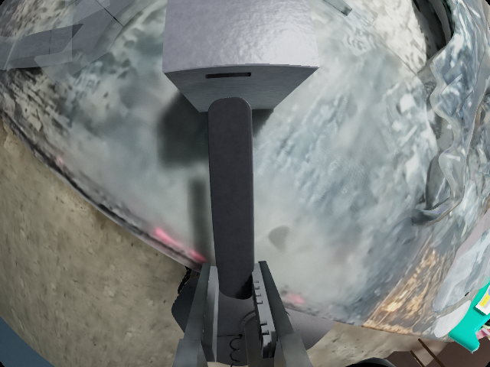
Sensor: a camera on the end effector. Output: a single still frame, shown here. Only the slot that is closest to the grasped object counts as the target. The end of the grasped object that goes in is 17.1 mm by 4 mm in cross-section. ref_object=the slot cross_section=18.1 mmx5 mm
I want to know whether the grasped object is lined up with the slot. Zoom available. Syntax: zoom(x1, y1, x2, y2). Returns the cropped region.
zoom(130, 50, 330, 250)
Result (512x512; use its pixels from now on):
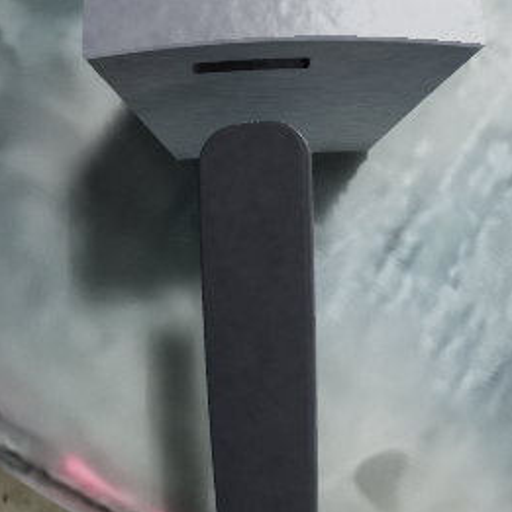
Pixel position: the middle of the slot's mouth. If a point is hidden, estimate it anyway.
[250, 65]
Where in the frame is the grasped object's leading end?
[253, 123]
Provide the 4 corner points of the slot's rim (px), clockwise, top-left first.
[189, 63], [311, 57], [308, 68], [193, 74]
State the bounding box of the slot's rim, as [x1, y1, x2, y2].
[189, 57, 311, 74]
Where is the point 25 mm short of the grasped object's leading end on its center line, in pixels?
[257, 288]
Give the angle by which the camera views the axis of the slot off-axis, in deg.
69.7
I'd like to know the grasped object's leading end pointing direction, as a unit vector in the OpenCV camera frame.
[-0.02, -0.99, -0.17]
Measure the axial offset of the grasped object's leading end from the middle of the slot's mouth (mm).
9.7
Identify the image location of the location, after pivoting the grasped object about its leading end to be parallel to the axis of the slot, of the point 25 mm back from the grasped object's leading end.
[261, 288]
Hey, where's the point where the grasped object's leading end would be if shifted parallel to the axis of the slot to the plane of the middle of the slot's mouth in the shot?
[250, 64]
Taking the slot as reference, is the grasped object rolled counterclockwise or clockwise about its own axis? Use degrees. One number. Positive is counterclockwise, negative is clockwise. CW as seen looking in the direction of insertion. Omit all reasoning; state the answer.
19.1
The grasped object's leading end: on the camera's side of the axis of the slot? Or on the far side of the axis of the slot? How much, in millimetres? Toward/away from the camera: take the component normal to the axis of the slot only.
0.3 mm to the camera's side
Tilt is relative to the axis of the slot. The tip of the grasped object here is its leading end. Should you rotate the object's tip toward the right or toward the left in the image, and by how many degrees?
Toward the left, 1.6°
